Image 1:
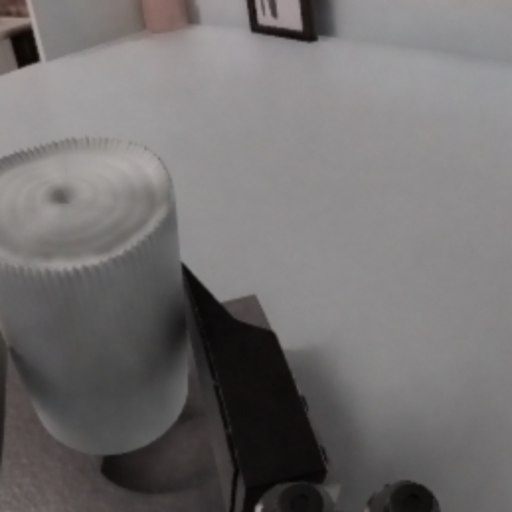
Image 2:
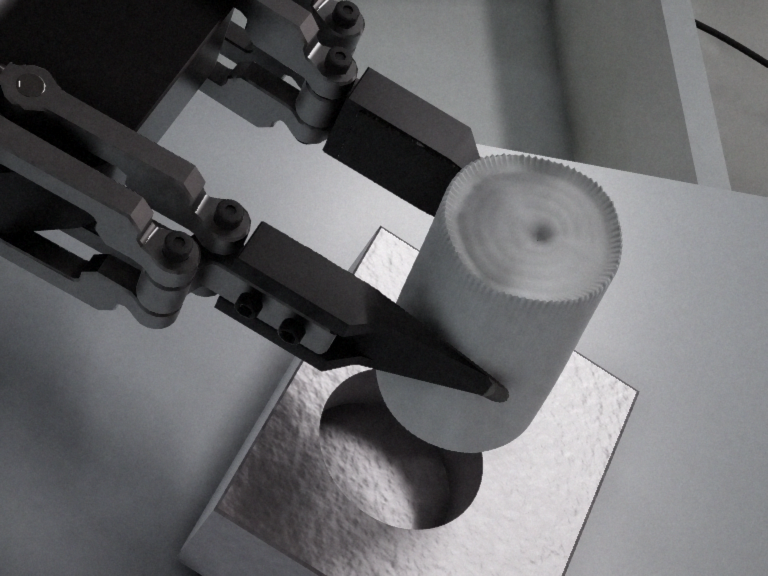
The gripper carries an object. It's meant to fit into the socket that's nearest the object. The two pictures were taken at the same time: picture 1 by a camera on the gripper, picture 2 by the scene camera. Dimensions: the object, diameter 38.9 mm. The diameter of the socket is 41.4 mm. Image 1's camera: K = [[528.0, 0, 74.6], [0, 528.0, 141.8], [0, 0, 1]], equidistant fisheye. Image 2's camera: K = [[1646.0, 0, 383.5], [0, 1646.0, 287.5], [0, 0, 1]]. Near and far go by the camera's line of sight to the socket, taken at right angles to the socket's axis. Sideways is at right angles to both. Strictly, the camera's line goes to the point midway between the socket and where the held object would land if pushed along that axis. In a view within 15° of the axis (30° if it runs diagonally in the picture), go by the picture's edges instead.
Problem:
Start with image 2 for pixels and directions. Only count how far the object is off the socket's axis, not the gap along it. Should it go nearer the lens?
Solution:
Yes
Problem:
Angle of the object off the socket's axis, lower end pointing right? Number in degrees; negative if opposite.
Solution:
9
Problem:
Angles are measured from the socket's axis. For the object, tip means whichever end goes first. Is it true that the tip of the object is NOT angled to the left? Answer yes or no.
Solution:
yes
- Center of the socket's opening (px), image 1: [161, 429]
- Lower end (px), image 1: [111, 389]
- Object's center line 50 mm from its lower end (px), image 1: [76, 247]
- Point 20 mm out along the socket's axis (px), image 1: [152, 382]
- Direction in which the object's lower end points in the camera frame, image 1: [0.17, 0.84, 0.52]
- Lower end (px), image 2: [456, 381]
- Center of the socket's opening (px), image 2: [402, 446]
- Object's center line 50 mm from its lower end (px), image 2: [516, 260]
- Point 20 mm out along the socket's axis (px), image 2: [436, 410]
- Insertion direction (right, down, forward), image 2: [-0.37, 0.48, 0.79]
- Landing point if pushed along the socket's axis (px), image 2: [423, 416]
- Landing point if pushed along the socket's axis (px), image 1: [122, 432]
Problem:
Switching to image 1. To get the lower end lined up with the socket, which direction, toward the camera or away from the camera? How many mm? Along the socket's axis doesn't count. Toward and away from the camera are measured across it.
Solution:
Toward, 2.0 mm
